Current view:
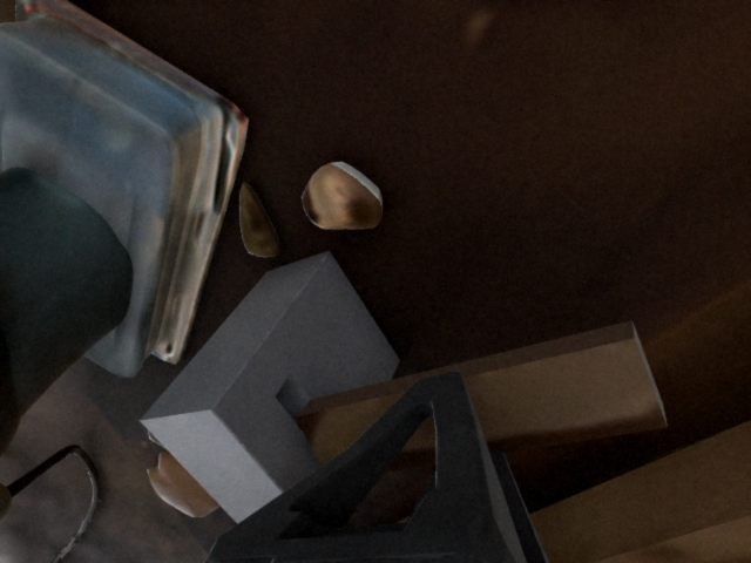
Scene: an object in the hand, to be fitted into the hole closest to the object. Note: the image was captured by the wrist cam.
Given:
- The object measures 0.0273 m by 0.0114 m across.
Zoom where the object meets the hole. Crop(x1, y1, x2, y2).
crop(250, 183, 630, 563)
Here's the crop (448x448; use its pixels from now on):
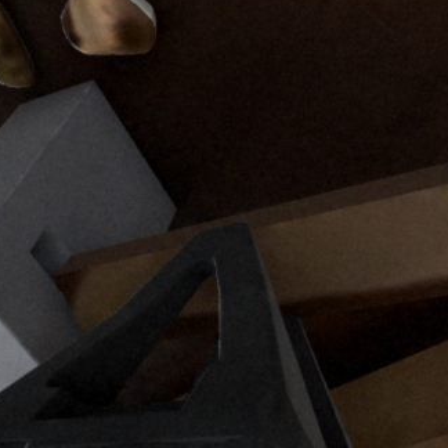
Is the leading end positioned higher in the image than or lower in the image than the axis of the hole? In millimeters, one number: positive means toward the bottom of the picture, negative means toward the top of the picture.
+10.9
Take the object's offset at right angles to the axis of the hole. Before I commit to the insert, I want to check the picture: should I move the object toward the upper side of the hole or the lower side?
Move it toward the upper side in the picture.
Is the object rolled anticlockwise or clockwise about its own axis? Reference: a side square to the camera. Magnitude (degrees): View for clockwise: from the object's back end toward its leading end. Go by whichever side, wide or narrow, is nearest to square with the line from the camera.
anticlockwise, 28 degrees
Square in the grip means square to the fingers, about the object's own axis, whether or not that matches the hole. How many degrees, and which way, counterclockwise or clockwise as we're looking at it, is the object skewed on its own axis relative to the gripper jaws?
12 degrees clockwise
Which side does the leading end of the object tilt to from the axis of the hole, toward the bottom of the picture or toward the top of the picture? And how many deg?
down, 5 degrees
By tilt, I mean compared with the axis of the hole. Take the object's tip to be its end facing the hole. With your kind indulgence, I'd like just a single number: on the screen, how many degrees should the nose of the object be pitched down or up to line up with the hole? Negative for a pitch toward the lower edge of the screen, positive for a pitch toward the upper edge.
+5°
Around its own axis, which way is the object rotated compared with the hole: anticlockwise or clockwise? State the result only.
clockwise
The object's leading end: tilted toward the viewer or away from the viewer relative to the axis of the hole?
toward
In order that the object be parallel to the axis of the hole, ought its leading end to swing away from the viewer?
yes
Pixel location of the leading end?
x=81, y=303
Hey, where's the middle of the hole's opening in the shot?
x=63, y=268
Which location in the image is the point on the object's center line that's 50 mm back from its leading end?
x=227, y=273
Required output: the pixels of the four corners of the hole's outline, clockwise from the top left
x=48, y=223, x=94, y=284, x=78, y=314, x=29, y=251
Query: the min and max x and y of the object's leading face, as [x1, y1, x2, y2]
[53, 255, 107, 352]
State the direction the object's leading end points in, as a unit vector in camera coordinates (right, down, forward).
[-0.84, 0.29, 0.45]
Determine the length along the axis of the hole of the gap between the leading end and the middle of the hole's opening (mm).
6.1 mm
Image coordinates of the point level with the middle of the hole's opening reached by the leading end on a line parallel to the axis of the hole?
x=67, y=304
